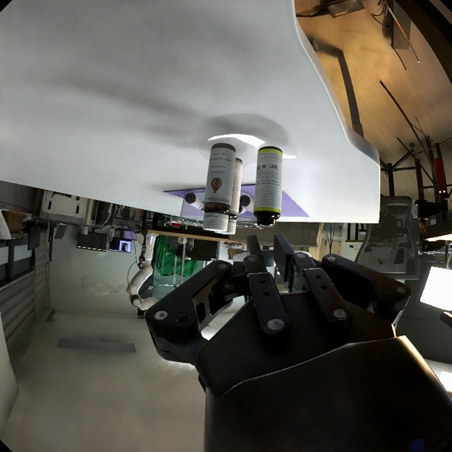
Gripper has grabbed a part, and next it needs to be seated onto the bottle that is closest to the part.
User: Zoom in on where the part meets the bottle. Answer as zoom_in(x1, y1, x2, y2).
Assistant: zoom_in(220, 190, 320, 290)
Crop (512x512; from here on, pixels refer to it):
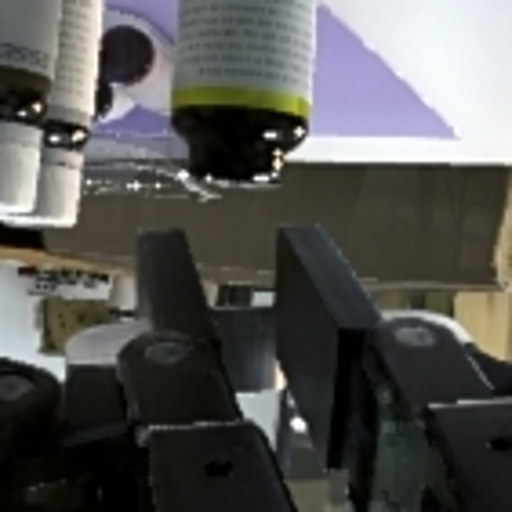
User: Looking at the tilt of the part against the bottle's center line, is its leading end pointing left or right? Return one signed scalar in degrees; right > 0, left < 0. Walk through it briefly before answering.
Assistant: Leading end at [220, 307]
10 mm back along its center line: [222, 367]
If it were straight, that would be at [214, 367]
The difference has a component of 7.6 px right
At about 6.07 px/mm, that's 7.6 / 6.07 = 1.3 mm
Its rear end leans asin(1.3 / 10) = 7° that way, so its leading end points left
Final answer: -7
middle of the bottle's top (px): [234, 182]
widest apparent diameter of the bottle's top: 95 px
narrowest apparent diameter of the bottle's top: 10 px
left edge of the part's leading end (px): [155, 309]
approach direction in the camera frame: [0.10, -0.99, 0.08]
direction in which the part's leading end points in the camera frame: [-0.02, -0.99, 0.10]
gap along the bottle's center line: 21.0 mm
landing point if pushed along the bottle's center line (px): [232, 181]
